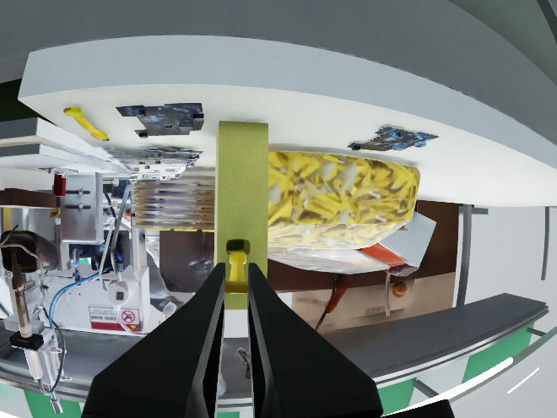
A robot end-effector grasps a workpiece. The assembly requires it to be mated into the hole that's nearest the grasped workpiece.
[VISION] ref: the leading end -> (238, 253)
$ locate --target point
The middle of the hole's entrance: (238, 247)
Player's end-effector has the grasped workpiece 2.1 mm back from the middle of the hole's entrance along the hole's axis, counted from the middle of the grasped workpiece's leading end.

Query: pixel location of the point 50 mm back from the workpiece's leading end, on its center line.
(237, 277)
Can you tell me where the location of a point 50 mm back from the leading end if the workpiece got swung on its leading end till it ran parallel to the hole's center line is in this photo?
(251, 266)
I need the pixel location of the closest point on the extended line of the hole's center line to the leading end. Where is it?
(238, 247)
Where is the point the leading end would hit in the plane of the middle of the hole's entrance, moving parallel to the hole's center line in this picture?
(237, 252)
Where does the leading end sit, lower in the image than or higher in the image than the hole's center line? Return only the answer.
lower
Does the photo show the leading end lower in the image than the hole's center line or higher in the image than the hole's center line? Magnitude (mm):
lower, 3.4 mm
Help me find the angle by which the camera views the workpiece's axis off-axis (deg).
12.6 deg
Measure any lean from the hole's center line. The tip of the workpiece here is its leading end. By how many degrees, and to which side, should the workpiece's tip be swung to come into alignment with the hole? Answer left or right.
7.3 degrees, left
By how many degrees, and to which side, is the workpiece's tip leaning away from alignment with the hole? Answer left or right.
7.3 degrees, right
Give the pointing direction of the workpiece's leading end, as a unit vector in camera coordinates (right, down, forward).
[0.01, -0.11, 0.99]
